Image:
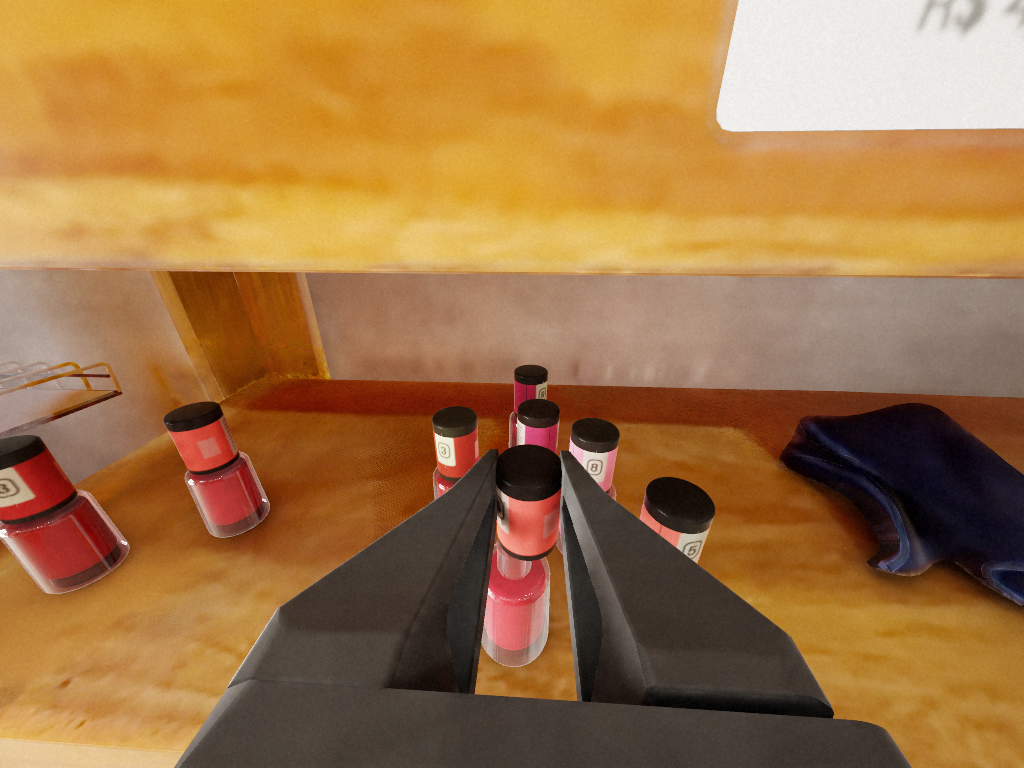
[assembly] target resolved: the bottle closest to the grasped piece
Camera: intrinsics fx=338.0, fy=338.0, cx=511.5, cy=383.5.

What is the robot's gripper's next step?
Shift the grasped piece 4.7 mm left. Then slide it straight on.
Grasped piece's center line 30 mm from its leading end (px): [528, 467]
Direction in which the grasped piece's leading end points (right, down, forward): [0.00, 0.90, 0.43]
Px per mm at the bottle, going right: 2.7
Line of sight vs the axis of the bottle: 40 deg
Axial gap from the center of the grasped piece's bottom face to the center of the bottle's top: 5.1 mm
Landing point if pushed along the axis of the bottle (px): [527, 543]
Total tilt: 1 deg
